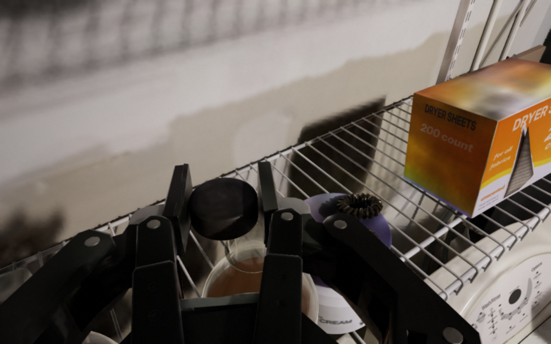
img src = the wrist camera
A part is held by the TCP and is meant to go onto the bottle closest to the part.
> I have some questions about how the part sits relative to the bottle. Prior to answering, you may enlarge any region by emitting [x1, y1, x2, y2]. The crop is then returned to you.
[130, 160, 300, 330]
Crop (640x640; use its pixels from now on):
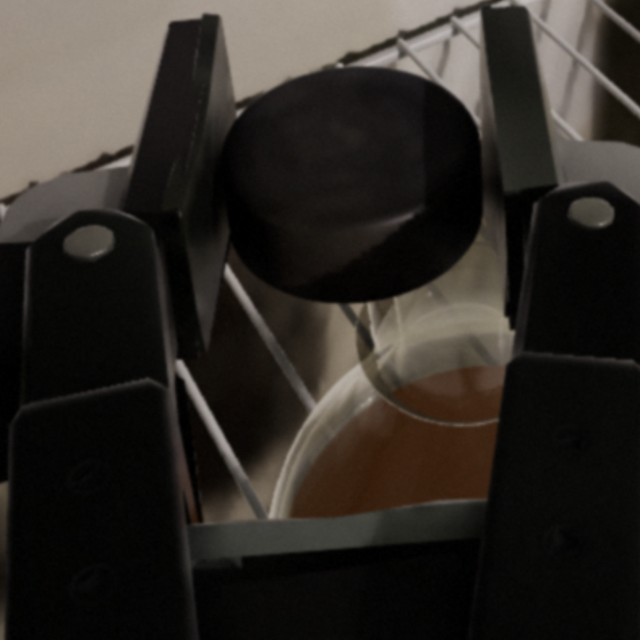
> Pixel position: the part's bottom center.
(357, 211)
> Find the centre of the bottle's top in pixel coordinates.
(461, 264)
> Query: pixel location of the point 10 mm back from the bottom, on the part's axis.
(352, 148)
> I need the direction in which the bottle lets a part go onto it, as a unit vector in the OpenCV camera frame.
[0.02, 0.77, 0.64]
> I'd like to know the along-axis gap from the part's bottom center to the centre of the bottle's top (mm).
10.4 mm
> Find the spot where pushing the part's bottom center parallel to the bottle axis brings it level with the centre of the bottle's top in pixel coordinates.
(366, 268)
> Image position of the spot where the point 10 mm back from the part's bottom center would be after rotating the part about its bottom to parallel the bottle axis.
(347, 152)
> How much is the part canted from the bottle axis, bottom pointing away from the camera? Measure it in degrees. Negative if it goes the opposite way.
-3
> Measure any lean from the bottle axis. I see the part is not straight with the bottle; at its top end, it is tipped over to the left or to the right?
It is tipped to the right.
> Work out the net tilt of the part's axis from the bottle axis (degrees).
4°
